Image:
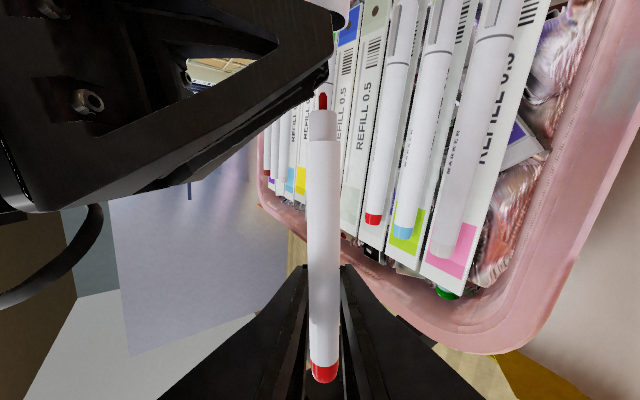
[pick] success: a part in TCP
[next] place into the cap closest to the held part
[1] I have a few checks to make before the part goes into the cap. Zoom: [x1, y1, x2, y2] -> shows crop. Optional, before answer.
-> [200, 0, 490, 290]
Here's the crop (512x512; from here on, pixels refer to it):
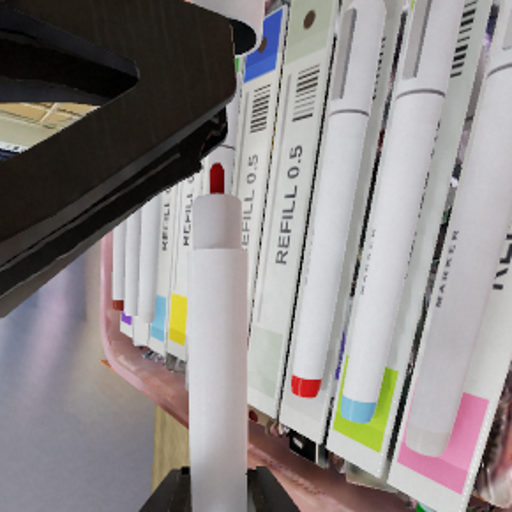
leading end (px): (216, 162)
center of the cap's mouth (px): (225, 38)
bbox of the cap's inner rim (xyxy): [193, 17, 256, 56]
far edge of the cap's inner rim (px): (223, 55)
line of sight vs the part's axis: 72°
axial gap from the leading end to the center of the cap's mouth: 19 mm
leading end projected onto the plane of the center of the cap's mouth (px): (224, 56)
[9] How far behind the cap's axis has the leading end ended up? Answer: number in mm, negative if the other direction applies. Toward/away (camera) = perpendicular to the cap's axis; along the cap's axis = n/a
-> +6
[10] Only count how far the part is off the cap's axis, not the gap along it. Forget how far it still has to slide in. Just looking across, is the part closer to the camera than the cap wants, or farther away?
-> farther away
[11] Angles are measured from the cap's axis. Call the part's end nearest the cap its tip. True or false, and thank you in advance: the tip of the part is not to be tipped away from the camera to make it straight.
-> True
